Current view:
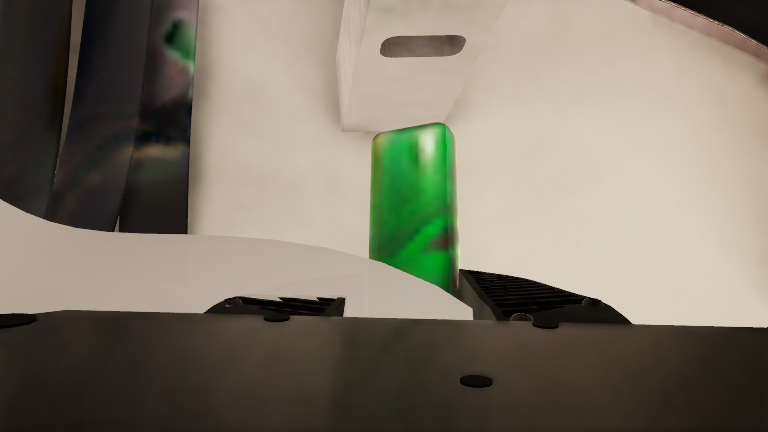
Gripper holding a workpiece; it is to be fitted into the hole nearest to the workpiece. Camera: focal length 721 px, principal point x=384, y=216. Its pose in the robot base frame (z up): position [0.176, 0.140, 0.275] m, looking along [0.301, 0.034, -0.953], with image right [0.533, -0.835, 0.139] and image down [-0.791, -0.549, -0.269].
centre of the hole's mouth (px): x=422, y=46
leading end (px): x=413, y=131
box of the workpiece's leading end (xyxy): [375, 118, 452, 144]
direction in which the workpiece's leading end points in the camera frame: [0.03, -0.92, 0.38]
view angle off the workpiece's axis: 61 degrees
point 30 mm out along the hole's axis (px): x=434, y=147
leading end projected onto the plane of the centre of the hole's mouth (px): x=404, y=54
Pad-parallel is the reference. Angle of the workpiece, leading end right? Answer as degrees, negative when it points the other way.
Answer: 1
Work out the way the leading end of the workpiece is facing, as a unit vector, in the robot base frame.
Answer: [0.86, 0.50, -0.11]
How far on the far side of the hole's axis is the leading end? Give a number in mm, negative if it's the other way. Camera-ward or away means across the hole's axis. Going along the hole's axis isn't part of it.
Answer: 3.0
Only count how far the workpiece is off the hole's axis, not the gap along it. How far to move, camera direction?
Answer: 3.0 mm toward the camera.
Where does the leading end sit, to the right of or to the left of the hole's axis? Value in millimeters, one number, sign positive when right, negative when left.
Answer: -5.3
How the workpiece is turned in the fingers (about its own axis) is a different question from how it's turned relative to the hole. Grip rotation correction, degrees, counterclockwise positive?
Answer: -21°
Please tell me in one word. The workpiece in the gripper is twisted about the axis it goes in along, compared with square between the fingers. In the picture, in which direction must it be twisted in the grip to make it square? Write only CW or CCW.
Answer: CW
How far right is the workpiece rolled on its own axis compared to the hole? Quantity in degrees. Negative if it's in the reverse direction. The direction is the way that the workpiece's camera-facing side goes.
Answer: -31
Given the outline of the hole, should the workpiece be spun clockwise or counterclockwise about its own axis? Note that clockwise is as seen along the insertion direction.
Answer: clockwise
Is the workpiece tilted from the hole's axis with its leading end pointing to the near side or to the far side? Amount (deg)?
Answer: far side, 8 degrees
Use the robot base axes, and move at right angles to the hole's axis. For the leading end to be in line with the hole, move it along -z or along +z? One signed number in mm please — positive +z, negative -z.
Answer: 4.1
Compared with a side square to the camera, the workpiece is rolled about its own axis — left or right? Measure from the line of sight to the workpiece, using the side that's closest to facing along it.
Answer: left
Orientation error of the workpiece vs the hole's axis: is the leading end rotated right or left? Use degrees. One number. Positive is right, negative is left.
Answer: 6
